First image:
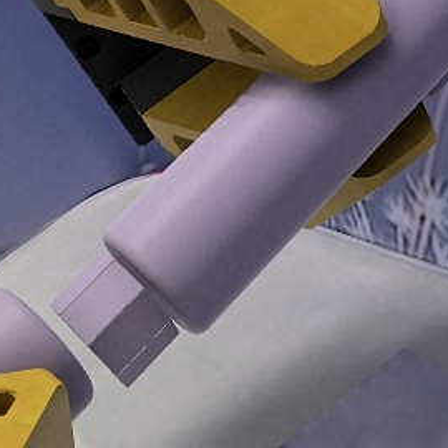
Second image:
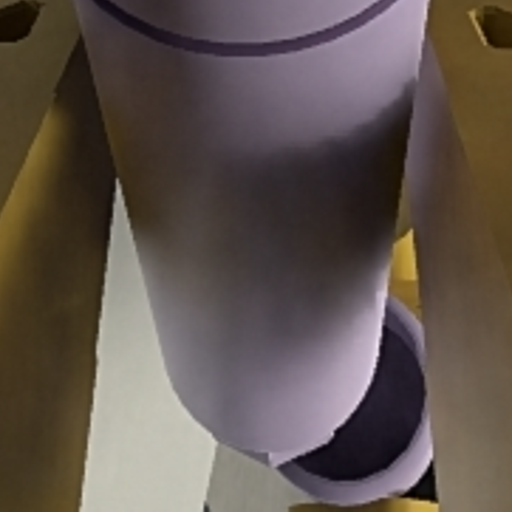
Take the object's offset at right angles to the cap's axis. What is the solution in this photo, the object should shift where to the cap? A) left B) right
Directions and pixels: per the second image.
B
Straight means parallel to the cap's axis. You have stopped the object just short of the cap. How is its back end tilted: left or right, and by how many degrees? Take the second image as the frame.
Right, 6.7°
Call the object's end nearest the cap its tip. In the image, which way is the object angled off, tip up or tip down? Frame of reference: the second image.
Tip down
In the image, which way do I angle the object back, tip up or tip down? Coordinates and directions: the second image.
Tip up
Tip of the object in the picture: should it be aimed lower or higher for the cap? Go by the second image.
higher
